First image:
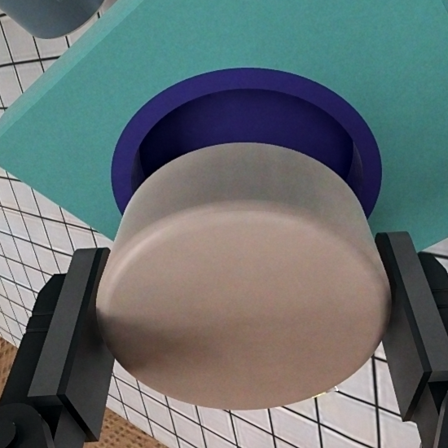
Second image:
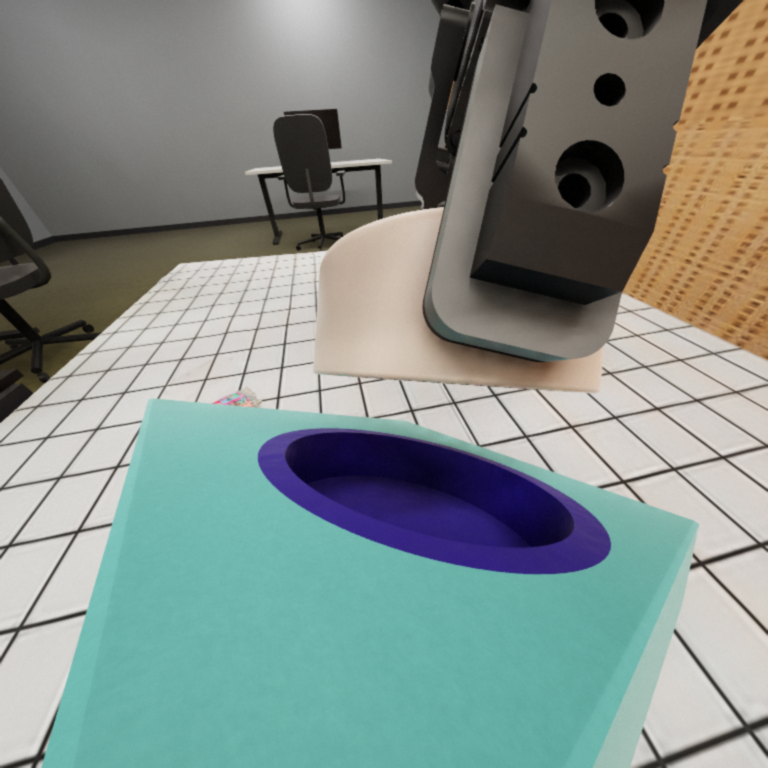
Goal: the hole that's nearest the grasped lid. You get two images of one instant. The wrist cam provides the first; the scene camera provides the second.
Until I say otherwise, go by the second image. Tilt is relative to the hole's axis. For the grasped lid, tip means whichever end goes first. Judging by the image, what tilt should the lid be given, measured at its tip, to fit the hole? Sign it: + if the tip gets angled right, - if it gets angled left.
-7°
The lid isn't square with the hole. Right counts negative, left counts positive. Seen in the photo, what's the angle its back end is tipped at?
7°
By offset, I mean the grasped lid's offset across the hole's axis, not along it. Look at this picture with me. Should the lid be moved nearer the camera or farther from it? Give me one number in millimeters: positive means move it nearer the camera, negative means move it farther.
-1.0 mm
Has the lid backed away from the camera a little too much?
No
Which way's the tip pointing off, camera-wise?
Away from the camera.
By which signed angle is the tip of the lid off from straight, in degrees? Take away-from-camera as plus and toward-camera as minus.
+2°
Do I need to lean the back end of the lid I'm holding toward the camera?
No.
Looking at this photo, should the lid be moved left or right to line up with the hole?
It should be moved left.
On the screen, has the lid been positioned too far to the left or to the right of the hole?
It has been positioned too far to the right.
